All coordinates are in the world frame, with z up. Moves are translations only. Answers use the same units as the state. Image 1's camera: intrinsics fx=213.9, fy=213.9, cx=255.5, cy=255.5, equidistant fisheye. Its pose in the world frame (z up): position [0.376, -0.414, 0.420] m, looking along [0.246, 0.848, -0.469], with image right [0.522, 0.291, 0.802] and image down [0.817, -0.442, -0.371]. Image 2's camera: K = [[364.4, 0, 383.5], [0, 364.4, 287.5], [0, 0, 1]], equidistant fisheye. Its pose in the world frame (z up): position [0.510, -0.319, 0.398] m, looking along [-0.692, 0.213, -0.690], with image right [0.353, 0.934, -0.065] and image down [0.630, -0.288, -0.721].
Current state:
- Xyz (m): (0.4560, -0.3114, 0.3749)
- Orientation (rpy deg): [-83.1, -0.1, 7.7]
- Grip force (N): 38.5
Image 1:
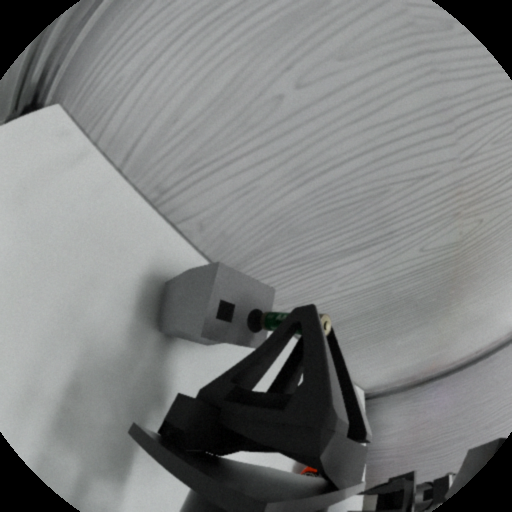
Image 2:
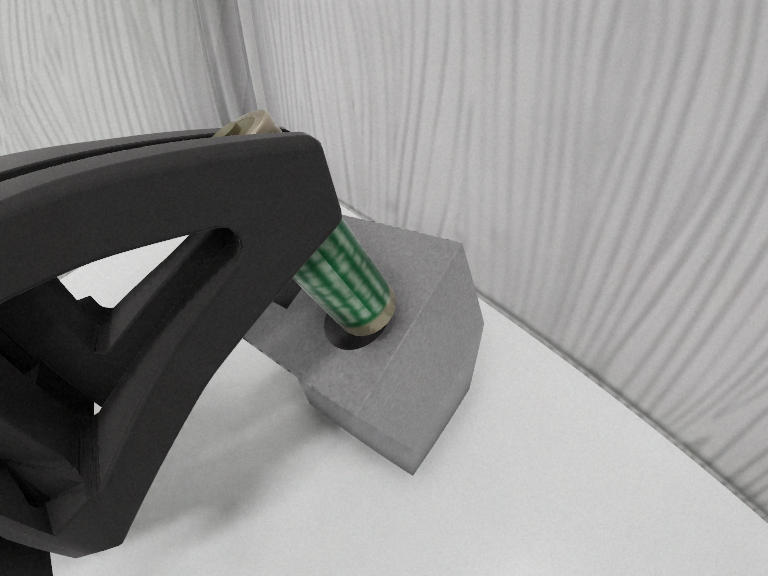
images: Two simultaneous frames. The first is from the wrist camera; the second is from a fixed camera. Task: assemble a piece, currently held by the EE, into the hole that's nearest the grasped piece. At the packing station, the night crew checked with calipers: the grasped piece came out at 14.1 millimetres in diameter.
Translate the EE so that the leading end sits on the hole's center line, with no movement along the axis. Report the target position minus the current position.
(-0.0039, -0.0040, -0.0012)
